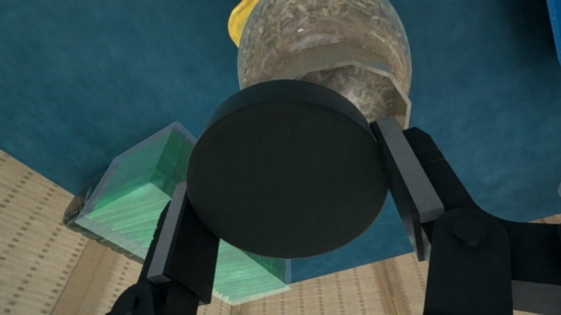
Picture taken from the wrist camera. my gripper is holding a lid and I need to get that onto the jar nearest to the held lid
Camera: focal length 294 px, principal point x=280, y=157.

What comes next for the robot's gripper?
Swing the lid's tail end 9° to the far side, pivoting on its leading end. Shift the lid 19.3 mm right and 1.9 mm to the near side. Then guide it straight on.

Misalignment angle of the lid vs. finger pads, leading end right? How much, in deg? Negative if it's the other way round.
0
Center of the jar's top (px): x=335, y=131
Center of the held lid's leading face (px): x=286, y=161
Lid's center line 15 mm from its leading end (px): x=286, y=187
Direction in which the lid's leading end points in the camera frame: [0.03, -0.56, 0.83]
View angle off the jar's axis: 39°

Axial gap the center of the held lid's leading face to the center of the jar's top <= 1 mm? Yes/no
No
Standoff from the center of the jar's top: 10.9 mm
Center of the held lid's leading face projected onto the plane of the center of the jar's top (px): x=286, y=142
